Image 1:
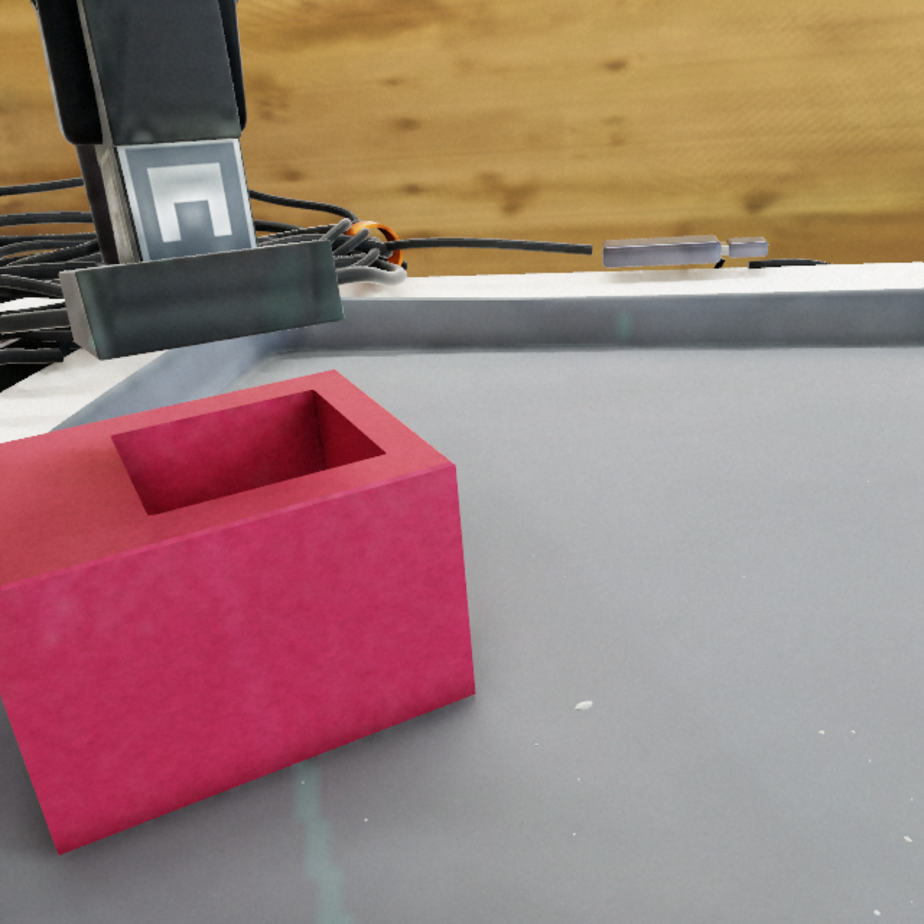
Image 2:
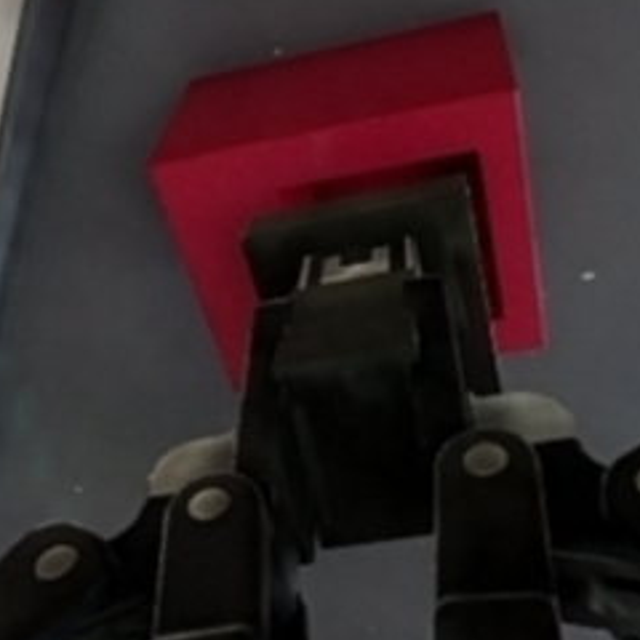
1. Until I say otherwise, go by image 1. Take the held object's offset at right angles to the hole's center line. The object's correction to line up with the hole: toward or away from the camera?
Toward
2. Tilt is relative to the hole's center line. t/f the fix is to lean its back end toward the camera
true
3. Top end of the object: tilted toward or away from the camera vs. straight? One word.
away
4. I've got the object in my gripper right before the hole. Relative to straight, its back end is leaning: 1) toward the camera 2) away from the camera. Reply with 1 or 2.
2
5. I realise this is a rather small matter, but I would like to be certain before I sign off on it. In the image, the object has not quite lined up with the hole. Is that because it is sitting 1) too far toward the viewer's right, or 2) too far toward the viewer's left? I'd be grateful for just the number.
2
